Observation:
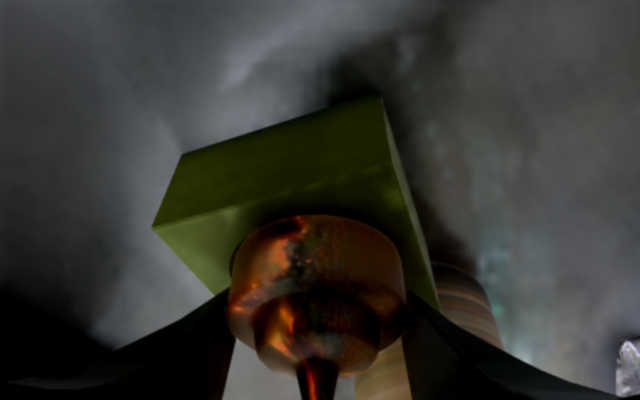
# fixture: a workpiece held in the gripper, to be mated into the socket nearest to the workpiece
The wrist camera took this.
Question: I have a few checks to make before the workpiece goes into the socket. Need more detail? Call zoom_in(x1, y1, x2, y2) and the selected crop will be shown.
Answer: zoom_in(90, 40, 450, 400)
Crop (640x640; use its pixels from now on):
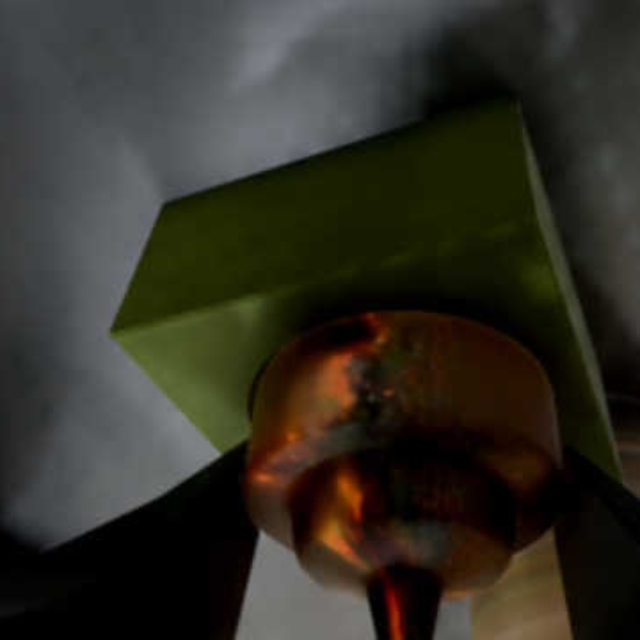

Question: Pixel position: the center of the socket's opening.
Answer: [391, 419]

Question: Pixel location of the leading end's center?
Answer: [405, 409]

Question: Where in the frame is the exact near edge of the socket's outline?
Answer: [393, 318]

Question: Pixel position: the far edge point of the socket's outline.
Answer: [390, 496]

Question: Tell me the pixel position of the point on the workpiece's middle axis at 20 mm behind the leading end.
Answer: [403, 502]

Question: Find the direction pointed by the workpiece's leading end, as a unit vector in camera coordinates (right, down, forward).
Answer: [0.01, -0.71, 0.71]

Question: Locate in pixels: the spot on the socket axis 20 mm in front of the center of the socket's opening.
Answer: [388, 507]

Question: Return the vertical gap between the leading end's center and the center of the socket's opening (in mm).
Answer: 3 mm

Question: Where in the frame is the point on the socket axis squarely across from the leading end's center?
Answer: [391, 430]

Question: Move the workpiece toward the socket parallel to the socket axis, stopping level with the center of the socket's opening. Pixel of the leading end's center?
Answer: [405, 397]

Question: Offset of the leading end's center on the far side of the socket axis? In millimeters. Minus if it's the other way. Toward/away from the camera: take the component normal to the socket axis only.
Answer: -7

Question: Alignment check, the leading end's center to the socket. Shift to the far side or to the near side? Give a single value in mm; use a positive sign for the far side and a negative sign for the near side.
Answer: 7

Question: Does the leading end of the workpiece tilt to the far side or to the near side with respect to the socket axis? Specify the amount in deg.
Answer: Near side, 2 degrees

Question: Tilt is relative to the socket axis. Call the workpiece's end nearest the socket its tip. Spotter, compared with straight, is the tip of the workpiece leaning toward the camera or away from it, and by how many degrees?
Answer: Toward the camera, 2°

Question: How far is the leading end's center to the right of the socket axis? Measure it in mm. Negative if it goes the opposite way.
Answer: 3
